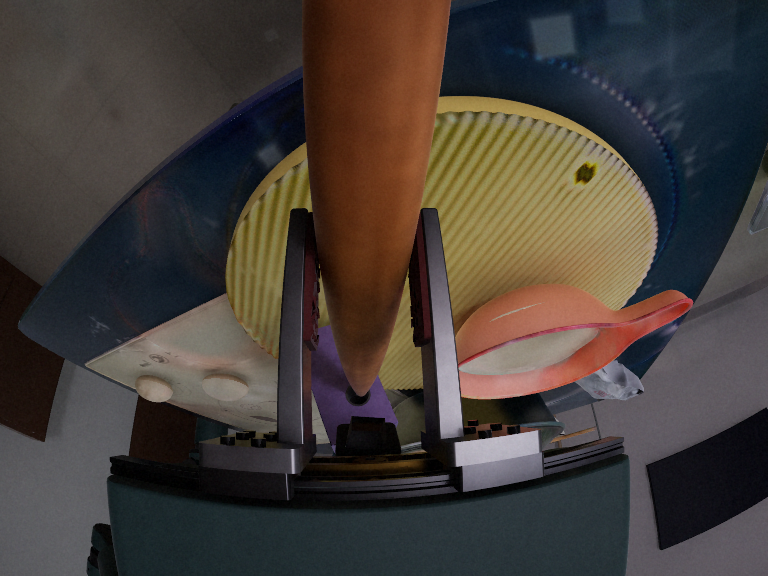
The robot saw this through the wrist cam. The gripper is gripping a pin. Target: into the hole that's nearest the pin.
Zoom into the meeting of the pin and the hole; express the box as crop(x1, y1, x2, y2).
crop(320, 330, 420, 430)
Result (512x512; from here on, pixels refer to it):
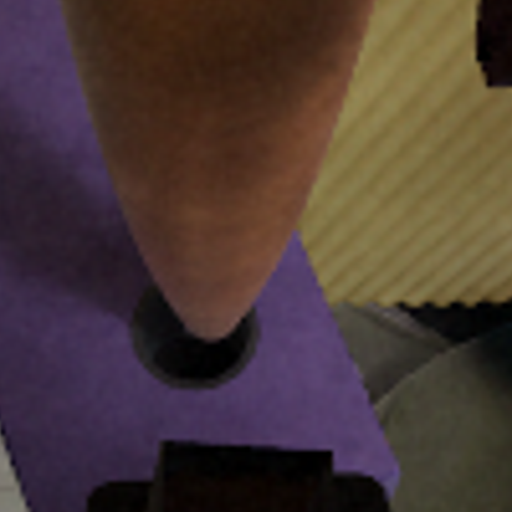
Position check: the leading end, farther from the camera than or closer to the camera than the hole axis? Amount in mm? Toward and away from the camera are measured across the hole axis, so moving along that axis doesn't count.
Closer, 1.0 mm
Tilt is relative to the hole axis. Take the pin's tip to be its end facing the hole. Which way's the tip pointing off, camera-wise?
Away from the camera.
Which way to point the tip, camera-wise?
Toward the camera.
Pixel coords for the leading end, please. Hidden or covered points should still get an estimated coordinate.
[209, 315]
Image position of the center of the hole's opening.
[194, 329]
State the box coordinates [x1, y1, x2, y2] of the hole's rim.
[140, 278, 249, 381]
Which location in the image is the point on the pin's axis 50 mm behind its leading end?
[212, 217]
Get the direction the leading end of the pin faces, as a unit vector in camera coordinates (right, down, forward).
[-0.07, 0.51, 0.85]
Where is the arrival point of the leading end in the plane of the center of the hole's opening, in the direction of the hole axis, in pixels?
[210, 335]
